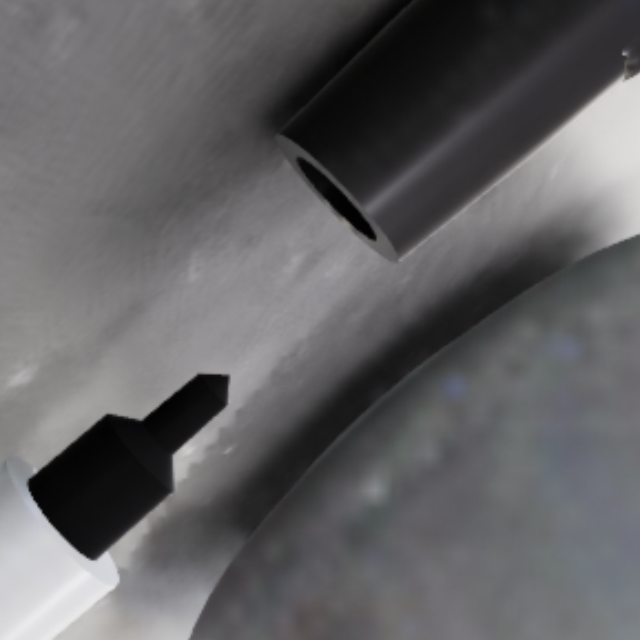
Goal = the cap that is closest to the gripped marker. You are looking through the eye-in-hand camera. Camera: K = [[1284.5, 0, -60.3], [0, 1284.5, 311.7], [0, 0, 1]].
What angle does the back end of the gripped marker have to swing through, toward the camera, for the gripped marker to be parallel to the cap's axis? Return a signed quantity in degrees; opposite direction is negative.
3.2
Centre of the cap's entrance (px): (335, 198)
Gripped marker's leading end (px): (229, 375)
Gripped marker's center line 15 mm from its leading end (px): (109, 479)
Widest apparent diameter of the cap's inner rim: 116 px
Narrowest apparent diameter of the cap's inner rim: 17 px
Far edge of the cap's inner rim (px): (330, 205)
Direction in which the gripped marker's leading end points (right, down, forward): [0.72, -0.67, -0.19]
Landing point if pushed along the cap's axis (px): (380, 243)
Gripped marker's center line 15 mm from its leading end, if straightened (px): (108, 480)
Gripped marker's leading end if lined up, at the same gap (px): (187, 329)
